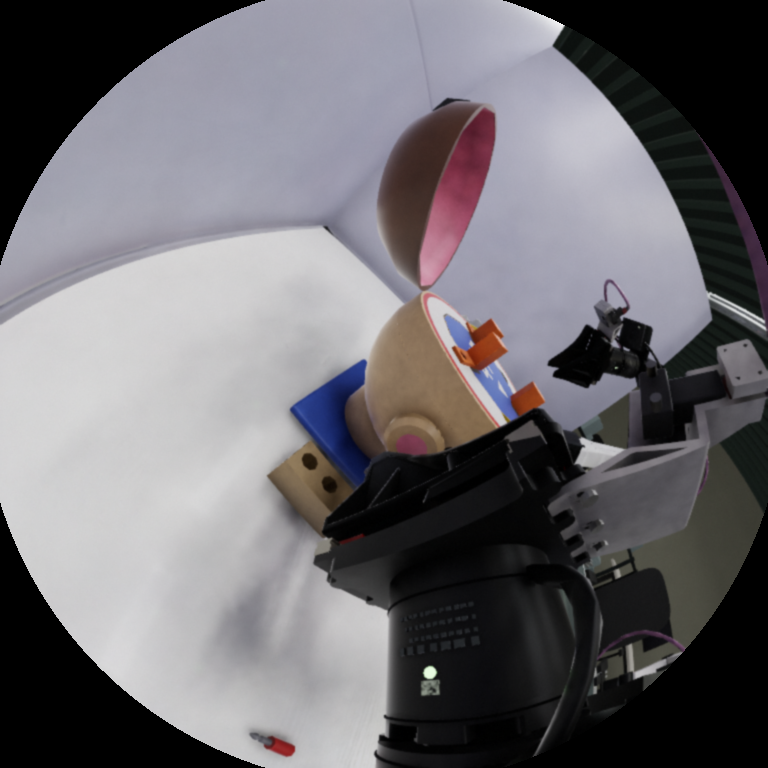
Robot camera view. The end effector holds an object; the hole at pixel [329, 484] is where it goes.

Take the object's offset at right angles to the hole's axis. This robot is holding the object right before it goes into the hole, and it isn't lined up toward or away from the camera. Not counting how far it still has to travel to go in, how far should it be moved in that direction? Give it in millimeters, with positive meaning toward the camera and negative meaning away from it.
+14 mm

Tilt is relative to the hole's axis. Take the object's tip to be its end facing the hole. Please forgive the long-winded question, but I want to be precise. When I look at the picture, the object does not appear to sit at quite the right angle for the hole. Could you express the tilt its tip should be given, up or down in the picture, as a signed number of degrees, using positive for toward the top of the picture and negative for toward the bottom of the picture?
-11°

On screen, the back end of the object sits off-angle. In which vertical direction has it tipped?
Down

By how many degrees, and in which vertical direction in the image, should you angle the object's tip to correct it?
11° down
